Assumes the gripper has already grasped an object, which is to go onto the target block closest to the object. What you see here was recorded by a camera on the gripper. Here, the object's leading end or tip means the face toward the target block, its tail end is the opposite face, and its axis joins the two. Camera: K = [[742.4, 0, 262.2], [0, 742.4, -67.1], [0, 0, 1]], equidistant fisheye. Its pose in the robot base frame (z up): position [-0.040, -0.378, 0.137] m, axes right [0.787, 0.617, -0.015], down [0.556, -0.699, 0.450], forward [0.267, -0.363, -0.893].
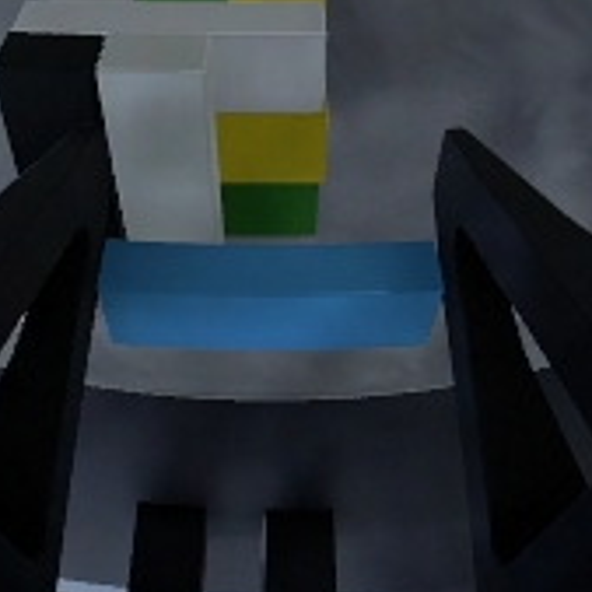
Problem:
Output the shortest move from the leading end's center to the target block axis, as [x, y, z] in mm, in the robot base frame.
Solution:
[-4.9, 6.5, 0.0]

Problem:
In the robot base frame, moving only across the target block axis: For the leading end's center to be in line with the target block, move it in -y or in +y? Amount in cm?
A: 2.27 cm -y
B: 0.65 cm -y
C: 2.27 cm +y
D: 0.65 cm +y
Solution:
D

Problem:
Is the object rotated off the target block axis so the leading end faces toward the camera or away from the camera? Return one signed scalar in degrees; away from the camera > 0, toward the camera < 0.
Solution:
0

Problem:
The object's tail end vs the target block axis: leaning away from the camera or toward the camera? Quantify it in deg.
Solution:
0 degrees

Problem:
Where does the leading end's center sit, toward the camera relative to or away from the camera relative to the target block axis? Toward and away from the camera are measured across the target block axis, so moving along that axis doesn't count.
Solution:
Away

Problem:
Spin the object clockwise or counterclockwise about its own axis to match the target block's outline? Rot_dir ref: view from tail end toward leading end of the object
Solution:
Counterclockwise

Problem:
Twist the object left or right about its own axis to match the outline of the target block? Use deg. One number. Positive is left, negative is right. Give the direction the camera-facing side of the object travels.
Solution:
2

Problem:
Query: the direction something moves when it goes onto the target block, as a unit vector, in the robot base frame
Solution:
[0.00, 0.00, -1.00]

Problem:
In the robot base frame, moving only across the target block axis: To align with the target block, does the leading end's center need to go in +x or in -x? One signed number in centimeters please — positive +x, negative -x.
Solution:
-0.49

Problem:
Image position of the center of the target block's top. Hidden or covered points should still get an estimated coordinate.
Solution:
(272, 152)

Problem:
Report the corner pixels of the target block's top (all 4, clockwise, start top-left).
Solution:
(213, 116), (329, 115), (326, 184), (219, 185)

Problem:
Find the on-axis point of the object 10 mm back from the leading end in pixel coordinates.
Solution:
(270, 324)

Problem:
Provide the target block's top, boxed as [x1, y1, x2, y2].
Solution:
[213, 115, 329, 185]

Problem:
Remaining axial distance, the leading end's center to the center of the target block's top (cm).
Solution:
2.05 cm

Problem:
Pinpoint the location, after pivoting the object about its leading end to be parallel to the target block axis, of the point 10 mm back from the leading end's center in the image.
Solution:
(269, 324)

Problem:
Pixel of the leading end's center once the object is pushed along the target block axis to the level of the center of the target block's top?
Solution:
(270, 184)
